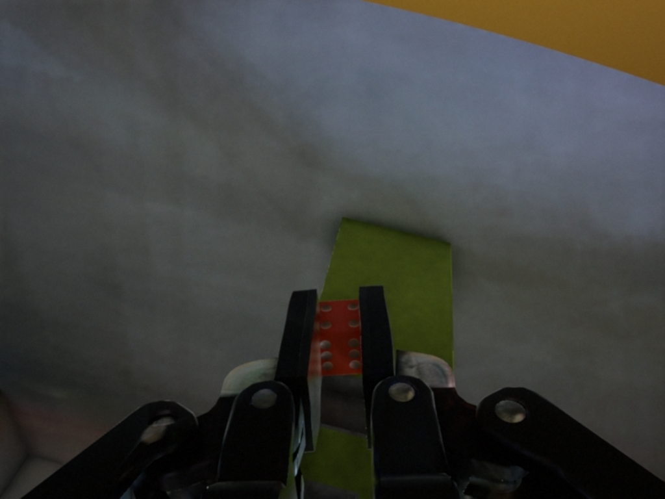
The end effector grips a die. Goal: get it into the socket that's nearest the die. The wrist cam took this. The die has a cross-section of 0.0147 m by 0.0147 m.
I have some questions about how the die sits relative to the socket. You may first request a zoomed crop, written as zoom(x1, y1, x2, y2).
zoom(250, 280, 460, 490)
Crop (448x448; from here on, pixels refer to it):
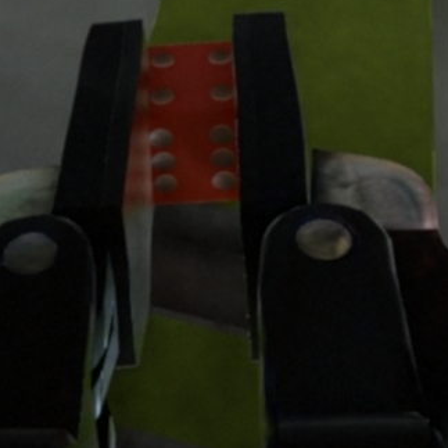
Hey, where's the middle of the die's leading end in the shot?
[196, 164]
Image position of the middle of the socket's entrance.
[206, 261]
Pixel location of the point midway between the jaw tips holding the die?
[192, 79]
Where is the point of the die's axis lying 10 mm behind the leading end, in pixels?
[191, 105]
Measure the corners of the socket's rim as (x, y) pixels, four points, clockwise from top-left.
[157, 195], [274, 225], [261, 333], [133, 300]
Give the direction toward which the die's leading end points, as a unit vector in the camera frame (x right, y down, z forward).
[0.07, 0.86, 0.50]
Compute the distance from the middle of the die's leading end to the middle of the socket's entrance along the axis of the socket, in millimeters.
15.2 mm
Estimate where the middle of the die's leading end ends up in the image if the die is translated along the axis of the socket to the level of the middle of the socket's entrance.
[176, 232]
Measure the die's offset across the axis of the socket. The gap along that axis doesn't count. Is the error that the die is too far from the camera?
Yes
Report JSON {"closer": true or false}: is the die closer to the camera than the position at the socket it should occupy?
{"closer": false}
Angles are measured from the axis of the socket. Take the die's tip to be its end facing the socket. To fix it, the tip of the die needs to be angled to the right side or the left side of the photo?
It needs to be angled to the left side.
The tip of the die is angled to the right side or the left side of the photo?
It is angled to the right side.
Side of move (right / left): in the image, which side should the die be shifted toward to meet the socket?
Right
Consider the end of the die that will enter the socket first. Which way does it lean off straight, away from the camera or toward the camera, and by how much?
Toward the camera, 6°
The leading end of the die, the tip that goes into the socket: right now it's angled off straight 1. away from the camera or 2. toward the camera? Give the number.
2
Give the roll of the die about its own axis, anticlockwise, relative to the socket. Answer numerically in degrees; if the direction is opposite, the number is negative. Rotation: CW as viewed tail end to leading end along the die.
9
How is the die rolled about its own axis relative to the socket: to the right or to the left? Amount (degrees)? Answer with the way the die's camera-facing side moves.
Right, 9 degrees
